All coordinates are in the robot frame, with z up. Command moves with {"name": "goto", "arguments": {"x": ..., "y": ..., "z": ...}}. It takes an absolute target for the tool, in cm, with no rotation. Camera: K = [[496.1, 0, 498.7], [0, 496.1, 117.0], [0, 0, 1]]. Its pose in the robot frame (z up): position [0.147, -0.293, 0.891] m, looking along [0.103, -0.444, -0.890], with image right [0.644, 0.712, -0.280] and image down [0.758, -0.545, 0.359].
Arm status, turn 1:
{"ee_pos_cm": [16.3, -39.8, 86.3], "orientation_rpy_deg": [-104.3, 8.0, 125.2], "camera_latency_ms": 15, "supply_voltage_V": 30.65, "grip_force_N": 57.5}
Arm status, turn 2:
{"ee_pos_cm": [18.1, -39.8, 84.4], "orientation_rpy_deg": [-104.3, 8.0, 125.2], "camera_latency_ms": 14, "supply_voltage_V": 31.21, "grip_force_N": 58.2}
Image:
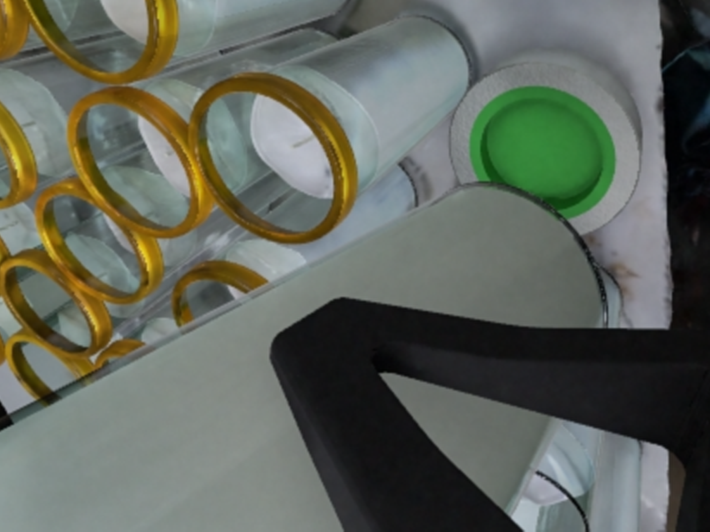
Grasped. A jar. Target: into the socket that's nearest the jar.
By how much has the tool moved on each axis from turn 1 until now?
[1.8, 0.0, -1.9]
